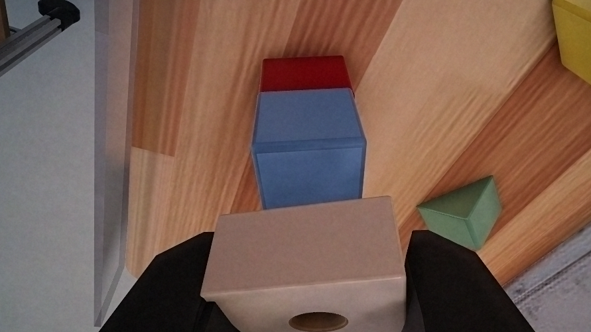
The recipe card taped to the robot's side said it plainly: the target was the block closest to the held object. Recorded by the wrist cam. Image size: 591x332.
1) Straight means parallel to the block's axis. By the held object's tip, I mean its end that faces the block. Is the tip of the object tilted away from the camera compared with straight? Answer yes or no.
no
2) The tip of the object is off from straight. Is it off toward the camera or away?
toward
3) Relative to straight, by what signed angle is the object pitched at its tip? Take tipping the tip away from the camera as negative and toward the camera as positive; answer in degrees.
+8°
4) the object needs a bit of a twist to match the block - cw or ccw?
cw
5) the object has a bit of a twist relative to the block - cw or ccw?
ccw
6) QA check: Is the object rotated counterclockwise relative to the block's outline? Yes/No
Yes
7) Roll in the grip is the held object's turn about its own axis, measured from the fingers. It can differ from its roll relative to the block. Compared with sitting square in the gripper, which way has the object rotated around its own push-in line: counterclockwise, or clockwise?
It has rotated counterclockwise, by 8 degrees.
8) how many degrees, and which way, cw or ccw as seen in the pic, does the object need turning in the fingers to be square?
8° cw
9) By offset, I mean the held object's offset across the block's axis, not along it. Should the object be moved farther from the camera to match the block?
Yes
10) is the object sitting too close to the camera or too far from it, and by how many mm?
too close to the camera, 22.2 mm
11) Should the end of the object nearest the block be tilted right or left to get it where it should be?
left
